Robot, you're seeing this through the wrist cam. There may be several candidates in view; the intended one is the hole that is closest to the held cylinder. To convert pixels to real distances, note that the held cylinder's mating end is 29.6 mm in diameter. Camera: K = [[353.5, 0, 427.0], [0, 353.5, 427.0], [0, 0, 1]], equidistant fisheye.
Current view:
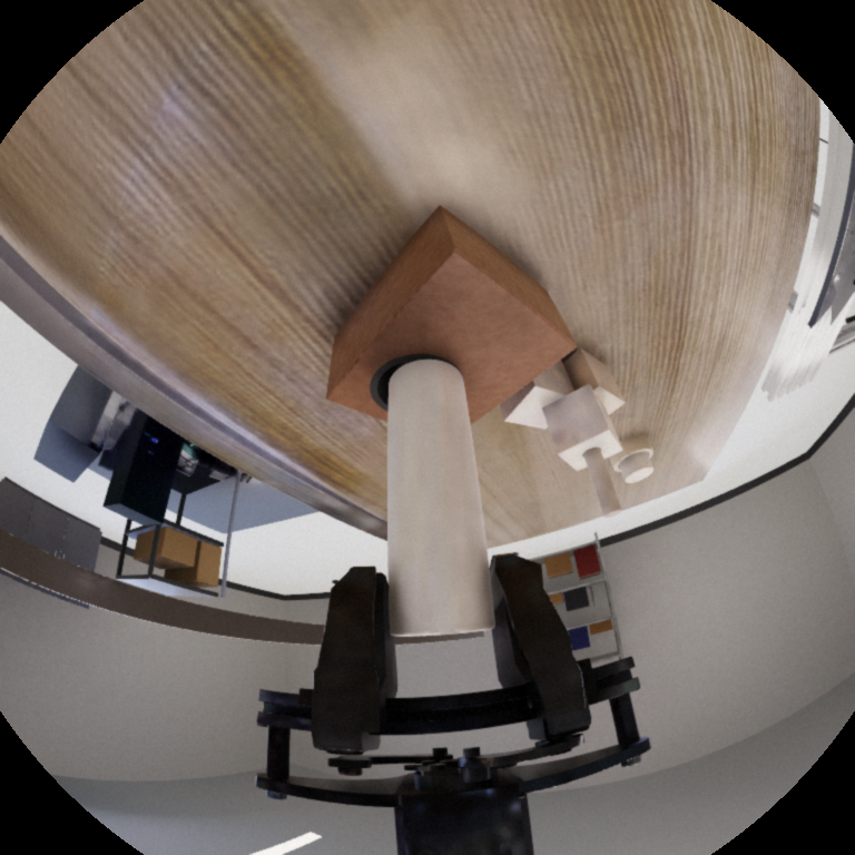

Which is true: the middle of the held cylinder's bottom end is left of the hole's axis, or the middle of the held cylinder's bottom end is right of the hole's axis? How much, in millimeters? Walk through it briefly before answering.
Leading end at (426, 385), hole at (417, 388)
Gap along the axis ≈ 1.9 mm
Pushed straight in, it lands at (425, 382)
Its miss has a component of 9.2 px right
Scale that way ≈ 2.5 px/mm
Offset = 9.2 / 2.5 = 3.7 mm
Answer: 3.7 mm right
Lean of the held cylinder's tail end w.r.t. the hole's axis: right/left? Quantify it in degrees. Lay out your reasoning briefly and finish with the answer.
Leading end at (426, 385)
50 mm back along its center line: (434, 505)
If it were straight, that would be at (439, 504)
The difference has a component of 4.6 px left
At about 3.16 px/mm, that's 4.6 / 3.16 = 1.5 mm
Its tail end leans asin(1.5 / 50) = 2° that way, so its leading end points right
Answer: 2° left
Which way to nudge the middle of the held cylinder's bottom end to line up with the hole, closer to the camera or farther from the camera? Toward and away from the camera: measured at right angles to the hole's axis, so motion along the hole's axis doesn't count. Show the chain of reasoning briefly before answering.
Leading end at (426, 385), hole at (417, 388)
Gap along the axis ≈ 1.9 mm
Pushed straight in, it lands at (425, 382)
Its miss has a component of 5.2 px closer to the camera
Scale that way ≈ 1.66 px/mm
Offset = 5.2 / 1.66 = 3.1 mm
Answer: farther
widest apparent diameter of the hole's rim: 79 px
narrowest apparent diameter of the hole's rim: 52 px
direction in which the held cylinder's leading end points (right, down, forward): [-0.06, -0.82, 0.57]
